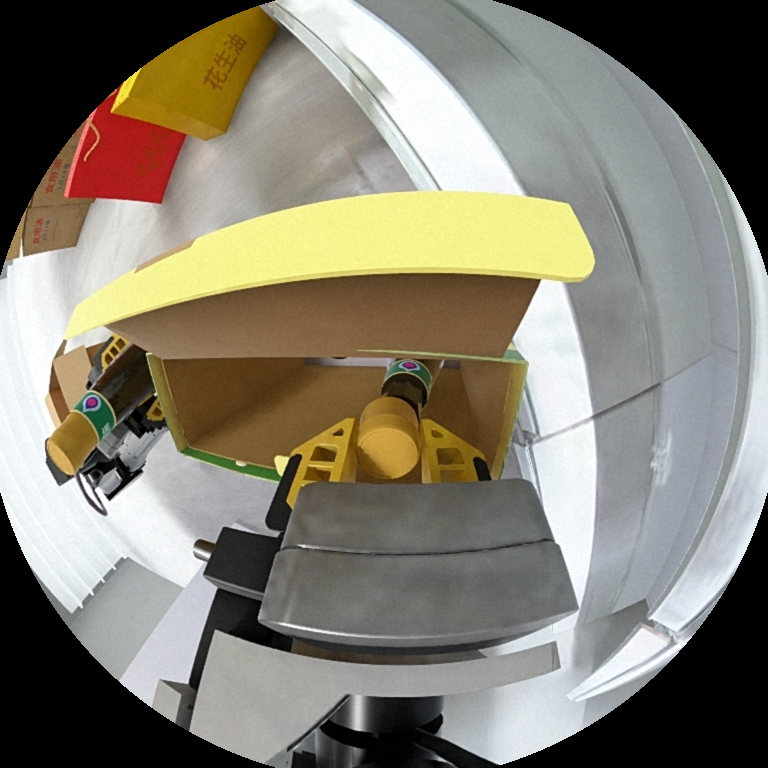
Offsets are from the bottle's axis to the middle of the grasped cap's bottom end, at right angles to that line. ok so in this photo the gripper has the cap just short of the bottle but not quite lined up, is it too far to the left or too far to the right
too far to the left
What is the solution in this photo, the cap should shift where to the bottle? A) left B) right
B
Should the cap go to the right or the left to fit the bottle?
It should go to the right.
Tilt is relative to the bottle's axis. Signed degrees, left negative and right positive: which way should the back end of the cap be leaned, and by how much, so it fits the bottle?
-7.6°
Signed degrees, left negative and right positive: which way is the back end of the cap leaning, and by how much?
+7.6°
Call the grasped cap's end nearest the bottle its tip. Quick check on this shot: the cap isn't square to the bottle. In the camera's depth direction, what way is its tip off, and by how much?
Away from the camera, 4.9°
